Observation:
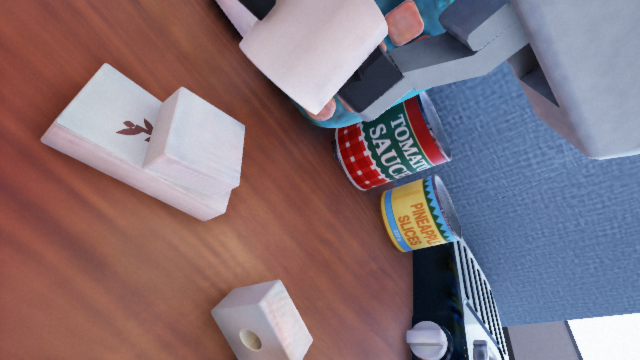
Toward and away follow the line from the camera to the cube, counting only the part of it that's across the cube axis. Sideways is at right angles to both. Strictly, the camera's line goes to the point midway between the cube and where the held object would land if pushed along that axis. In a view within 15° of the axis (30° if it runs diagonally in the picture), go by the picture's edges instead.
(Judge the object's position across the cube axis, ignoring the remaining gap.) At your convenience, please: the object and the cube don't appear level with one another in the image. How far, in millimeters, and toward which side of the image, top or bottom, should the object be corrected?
Toward the bottom, 2.6 mm

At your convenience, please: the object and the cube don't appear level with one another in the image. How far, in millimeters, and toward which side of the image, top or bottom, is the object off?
Toward the top, 2.6 mm

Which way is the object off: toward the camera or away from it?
Toward the camera, 2.5 mm.

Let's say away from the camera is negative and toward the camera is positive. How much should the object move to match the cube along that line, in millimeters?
-2.5 mm

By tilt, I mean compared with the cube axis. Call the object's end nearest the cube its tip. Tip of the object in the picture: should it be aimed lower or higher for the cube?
higher

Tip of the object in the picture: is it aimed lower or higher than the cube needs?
lower

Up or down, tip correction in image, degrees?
Up 16°

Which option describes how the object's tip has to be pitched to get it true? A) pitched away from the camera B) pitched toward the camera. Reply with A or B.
A

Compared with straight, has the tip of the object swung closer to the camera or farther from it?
closer

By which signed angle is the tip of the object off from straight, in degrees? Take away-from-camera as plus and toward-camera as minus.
-23°
